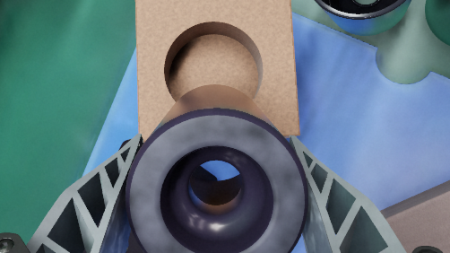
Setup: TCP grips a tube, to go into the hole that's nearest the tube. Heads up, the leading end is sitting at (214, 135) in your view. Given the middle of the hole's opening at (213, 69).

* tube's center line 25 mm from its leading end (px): (215, 144)
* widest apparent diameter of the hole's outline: 99 px
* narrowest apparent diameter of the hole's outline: 97 px
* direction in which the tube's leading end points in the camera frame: [0.03, -0.08, 1.00]
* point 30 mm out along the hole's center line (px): (213, 58)
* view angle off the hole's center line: 10°
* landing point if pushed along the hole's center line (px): (214, 135)
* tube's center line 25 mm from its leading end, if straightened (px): (214, 132)
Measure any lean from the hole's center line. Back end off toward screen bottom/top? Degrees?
Toward screen bottom, 12°
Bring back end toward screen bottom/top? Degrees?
Toward screen top, 12°
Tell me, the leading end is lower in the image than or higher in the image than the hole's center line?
lower
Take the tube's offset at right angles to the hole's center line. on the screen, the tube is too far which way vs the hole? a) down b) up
a
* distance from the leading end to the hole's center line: 35 mm
